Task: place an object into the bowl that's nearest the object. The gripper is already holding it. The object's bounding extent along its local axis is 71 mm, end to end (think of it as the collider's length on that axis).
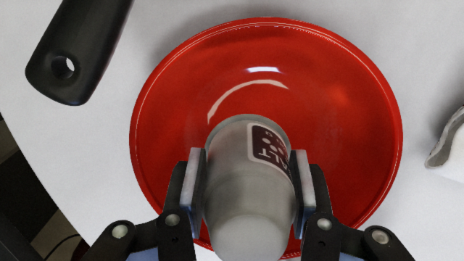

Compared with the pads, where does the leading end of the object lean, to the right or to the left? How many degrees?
Left, 0.2°

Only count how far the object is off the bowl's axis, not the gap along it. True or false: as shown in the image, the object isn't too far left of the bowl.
False

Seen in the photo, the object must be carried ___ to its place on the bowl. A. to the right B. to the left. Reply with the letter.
A

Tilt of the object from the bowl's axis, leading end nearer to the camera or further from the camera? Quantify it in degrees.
Further, 0.3°

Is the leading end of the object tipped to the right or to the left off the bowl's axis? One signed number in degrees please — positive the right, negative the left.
-0.7

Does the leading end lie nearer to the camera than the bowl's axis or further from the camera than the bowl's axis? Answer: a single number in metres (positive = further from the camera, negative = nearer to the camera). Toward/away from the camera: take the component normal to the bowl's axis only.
-0.0125
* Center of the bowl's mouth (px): (263, 158)
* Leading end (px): (247, 152)
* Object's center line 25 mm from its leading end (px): (247, 176)
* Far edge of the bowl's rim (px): (266, 256)
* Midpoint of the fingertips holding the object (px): (247, 158)
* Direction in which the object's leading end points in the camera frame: [0.03, -0.40, 0.92]
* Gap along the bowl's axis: 0.0167 m
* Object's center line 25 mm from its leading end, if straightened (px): (247, 177)
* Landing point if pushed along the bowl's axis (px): (247, 139)
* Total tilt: 0.8°
